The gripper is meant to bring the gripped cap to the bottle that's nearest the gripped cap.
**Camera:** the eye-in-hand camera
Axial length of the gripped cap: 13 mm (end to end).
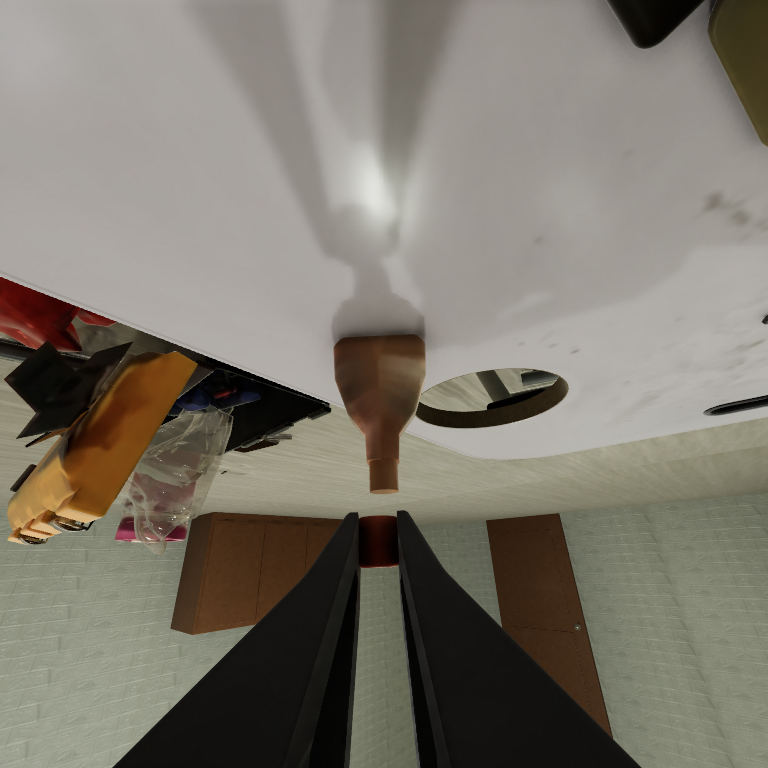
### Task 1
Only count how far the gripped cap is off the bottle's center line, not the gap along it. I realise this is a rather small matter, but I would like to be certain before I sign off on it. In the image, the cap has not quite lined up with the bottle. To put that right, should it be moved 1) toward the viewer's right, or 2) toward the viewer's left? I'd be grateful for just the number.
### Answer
1
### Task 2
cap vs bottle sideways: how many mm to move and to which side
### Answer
2 mm, right
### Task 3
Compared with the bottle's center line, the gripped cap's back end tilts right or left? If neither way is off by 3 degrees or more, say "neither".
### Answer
neither
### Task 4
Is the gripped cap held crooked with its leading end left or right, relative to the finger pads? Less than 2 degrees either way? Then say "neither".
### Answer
neither
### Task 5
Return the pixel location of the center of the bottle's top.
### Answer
(384, 491)
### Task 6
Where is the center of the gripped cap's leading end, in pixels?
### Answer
(377, 517)
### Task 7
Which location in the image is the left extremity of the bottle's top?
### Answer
(369, 492)
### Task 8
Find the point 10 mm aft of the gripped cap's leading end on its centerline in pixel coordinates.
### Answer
(378, 554)
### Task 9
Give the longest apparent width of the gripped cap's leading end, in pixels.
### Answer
42 px
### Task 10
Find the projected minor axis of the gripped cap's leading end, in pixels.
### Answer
5 px
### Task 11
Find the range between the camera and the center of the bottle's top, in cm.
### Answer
11.6 cm
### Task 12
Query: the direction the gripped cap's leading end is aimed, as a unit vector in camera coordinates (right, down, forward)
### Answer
[-0.04, -0.89, 0.45]
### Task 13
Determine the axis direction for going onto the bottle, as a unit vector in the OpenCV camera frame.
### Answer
[-0.03, -0.90, 0.44]
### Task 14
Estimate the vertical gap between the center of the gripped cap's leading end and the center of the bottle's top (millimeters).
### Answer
8 mm
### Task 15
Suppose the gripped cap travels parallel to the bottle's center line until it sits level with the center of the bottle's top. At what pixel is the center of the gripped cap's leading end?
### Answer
(377, 491)
